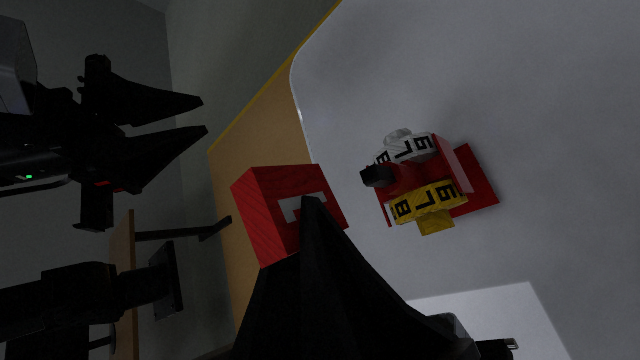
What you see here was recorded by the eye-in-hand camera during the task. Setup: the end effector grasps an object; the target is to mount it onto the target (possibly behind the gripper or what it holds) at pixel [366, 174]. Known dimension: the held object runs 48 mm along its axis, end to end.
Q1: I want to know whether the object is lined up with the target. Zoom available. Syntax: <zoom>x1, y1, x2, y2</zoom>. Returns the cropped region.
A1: <zoom>250, 120, 400, 270</zoom>
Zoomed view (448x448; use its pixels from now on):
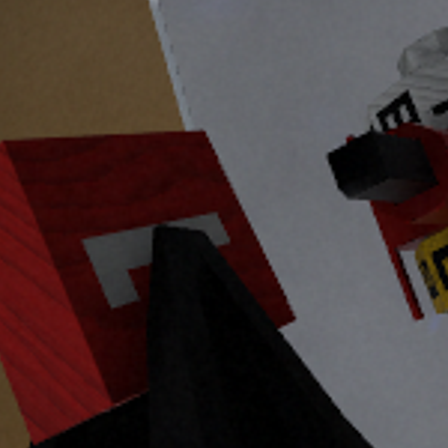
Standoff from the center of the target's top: 35.8 mm
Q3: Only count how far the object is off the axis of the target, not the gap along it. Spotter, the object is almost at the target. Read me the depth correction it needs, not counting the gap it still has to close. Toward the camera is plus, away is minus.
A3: +6.5 mm
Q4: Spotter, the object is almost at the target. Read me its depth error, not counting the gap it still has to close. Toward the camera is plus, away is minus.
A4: -6.5 mm
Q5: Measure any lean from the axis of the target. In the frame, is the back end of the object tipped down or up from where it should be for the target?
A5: down
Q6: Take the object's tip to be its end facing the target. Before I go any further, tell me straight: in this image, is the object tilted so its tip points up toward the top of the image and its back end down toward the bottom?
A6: Yes
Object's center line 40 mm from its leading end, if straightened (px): (41, 245)
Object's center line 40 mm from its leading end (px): (59, 282)
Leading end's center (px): (215, 242)
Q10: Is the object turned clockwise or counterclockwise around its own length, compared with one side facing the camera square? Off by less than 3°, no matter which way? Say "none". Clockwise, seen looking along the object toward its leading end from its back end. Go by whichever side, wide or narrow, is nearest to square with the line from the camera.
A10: Counterclockwise
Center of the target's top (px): (347, 163)
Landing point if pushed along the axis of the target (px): (319, 240)
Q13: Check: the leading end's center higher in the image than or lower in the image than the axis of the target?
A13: Lower
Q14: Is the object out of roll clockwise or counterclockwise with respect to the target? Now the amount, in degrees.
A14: Counterclockwise, 8°
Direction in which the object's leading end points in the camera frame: [0.60, -0.08, 0.80]
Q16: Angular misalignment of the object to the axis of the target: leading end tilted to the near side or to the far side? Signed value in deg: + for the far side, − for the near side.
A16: 6
